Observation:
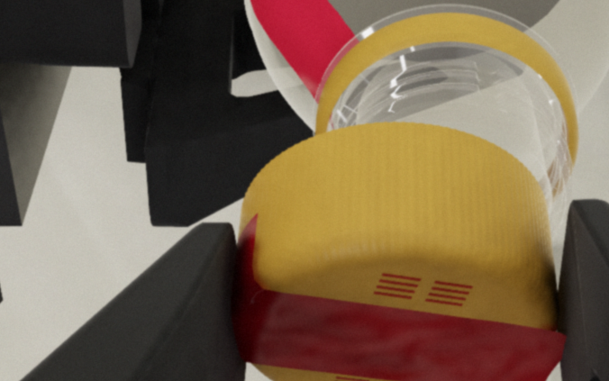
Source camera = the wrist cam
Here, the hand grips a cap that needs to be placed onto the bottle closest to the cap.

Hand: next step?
Tilt the cap's tail end 14° nearer to the camera, pivoting on its leading end. Shift the cap 5.7 mm to the right and 4.3 mm further from the camera. Then guide it straight on.

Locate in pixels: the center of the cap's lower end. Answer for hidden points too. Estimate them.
(394, 227)

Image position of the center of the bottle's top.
(450, 210)

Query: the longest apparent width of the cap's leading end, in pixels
306

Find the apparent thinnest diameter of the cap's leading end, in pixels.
188

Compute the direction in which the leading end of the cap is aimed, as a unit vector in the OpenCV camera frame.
[-0.01, -0.76, 0.65]

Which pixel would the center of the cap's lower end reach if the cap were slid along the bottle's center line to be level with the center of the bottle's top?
(396, 178)
